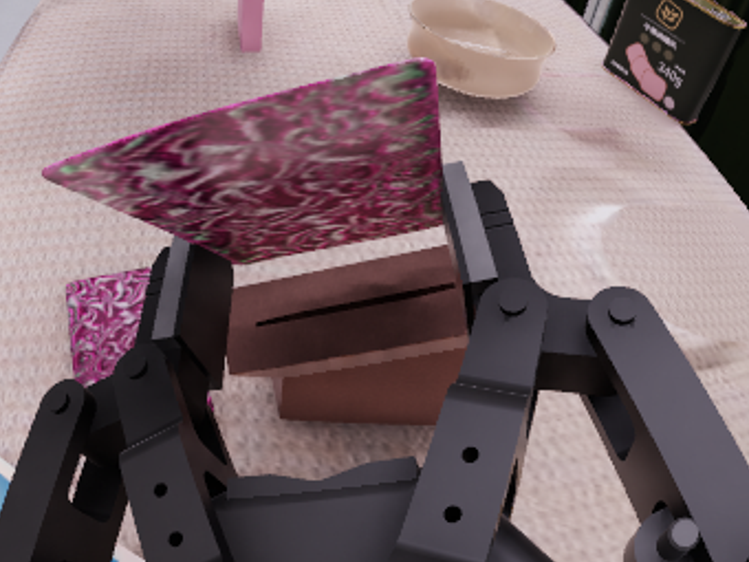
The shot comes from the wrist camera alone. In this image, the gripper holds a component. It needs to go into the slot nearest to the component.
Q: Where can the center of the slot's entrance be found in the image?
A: [352, 305]
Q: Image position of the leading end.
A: [339, 245]
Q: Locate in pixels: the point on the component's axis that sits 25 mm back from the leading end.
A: [318, 224]
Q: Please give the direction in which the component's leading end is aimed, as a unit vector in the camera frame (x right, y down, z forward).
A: [0.18, 0.16, 0.97]
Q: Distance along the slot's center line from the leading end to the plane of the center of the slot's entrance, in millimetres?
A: Can't tell exactly from nearly end-on: about 7 to 25 mm. A look from the side would help.
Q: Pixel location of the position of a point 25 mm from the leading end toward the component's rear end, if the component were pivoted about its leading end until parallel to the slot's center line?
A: [312, 220]
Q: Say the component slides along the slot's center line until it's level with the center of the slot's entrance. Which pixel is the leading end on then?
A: [348, 254]
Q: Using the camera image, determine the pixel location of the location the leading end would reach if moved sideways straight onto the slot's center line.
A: [342, 300]
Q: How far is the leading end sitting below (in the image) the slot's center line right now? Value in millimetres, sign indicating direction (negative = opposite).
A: -15
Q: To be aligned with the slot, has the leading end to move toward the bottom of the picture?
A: yes
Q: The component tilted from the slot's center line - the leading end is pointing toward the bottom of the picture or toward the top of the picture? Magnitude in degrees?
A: 2° up
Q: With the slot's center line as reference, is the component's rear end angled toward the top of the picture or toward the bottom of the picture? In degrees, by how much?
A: 2° down
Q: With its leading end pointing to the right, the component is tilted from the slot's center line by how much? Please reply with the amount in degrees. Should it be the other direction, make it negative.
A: -3
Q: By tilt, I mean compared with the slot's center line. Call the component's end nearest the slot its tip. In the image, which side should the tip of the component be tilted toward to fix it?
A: Right
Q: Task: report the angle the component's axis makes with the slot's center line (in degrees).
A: 4
